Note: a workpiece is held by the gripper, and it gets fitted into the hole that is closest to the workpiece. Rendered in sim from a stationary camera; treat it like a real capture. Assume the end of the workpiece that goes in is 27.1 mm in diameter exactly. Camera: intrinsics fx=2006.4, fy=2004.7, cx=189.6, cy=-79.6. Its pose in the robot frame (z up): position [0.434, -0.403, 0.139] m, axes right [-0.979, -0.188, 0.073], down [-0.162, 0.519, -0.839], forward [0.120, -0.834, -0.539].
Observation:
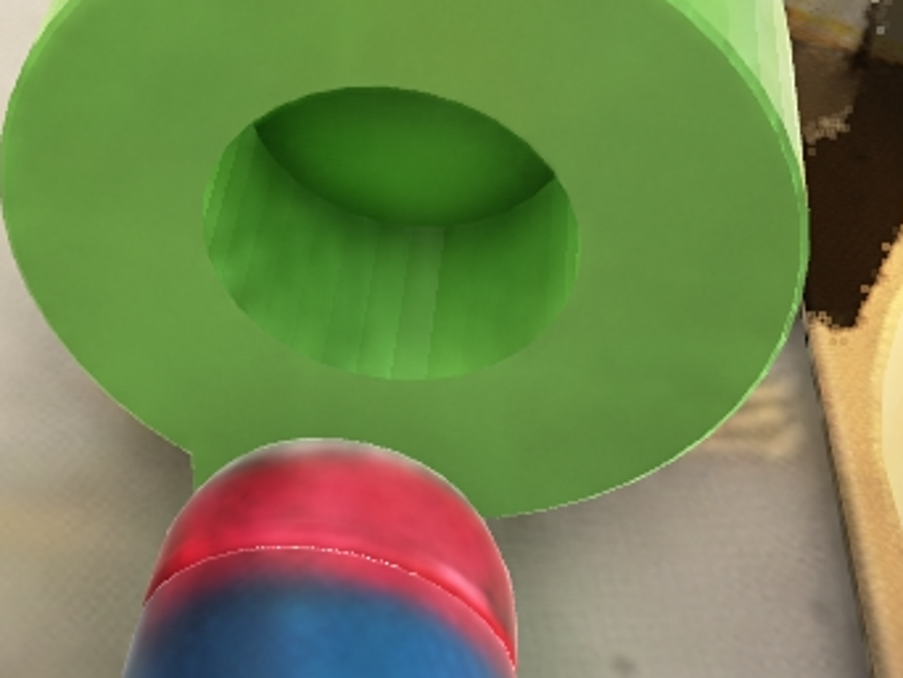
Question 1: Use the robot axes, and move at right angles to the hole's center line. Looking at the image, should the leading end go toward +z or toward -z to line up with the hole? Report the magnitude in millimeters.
+z, 1.7 mm
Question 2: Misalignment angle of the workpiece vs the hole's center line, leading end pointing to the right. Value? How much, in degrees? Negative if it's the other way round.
-1
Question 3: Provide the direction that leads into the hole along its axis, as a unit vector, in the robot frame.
[0.00, -1.00, 0.00]
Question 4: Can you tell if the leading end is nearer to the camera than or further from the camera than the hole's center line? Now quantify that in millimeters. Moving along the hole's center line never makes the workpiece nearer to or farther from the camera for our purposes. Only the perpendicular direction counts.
Further, 1.7 mm
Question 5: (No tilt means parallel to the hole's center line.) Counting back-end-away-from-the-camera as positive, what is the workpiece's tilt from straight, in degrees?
4 degrees
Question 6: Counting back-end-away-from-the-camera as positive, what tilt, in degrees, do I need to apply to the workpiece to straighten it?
-4 degrees
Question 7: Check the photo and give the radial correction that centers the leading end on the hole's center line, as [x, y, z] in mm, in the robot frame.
[0.2, 0.0, 1.7]
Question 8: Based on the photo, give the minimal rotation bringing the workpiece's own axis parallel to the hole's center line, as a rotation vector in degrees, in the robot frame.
[4, 0, -1]
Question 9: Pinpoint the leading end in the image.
(343, 524)
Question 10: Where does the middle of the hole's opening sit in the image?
(387, 240)
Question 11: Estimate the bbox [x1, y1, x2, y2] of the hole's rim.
[203, 86, 580, 379]
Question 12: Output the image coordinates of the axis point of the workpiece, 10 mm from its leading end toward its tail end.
(327, 642)
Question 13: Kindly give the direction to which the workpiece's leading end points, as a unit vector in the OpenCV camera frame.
[0.18, -0.58, 0.80]
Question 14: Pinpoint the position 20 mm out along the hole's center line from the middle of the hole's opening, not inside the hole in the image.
(360, 409)
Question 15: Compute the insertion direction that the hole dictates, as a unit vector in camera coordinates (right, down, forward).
[0.19, -0.52, 0.83]
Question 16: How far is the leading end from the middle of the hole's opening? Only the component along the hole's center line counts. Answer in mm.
29.9 mm
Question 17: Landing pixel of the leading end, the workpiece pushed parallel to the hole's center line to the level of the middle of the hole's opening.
(387, 255)
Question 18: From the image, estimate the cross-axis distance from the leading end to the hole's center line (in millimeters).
1.7 mm
